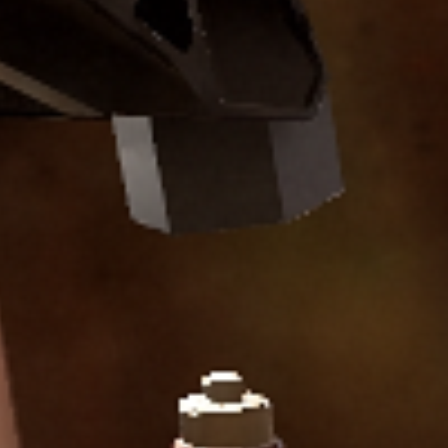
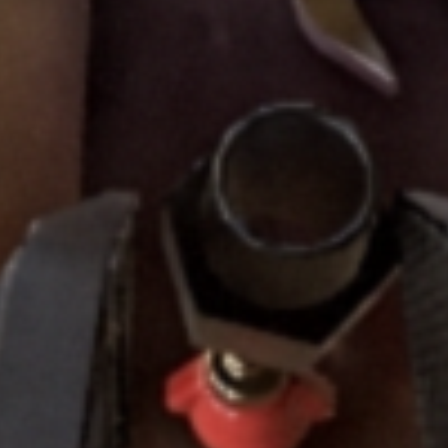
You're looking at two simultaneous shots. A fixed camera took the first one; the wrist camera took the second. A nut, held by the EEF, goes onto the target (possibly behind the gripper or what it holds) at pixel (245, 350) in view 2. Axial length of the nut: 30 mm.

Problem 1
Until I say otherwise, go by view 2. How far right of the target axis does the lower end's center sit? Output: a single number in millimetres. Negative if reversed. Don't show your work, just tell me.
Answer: 3.1
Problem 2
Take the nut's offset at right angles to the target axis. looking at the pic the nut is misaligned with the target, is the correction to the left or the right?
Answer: to the left
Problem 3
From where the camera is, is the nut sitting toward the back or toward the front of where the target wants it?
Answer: back
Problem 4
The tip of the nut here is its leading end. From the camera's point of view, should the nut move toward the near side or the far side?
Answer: Toward the near side.
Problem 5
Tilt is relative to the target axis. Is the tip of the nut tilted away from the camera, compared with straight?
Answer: Yes
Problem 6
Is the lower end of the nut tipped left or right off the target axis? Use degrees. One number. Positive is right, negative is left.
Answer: -5
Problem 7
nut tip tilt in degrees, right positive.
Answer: -5
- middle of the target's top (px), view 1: [221, 376]
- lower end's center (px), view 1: [234, 207]
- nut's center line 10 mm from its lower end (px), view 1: [220, 127]
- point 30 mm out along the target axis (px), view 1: [199, 135]
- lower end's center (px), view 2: [268, 270]
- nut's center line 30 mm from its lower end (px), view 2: [297, 177]
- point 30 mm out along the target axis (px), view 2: [238, 248]
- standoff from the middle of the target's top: 20.9 mm
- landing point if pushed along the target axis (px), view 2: [269, 338]
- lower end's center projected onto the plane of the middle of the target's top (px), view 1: [249, 378]
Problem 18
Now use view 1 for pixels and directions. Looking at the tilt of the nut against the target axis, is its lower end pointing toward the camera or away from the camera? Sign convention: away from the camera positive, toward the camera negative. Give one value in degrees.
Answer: 10
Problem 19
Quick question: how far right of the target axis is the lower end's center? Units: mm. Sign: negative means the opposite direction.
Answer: 3.2
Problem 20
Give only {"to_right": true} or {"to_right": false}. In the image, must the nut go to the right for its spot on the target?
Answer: {"to_right": false}
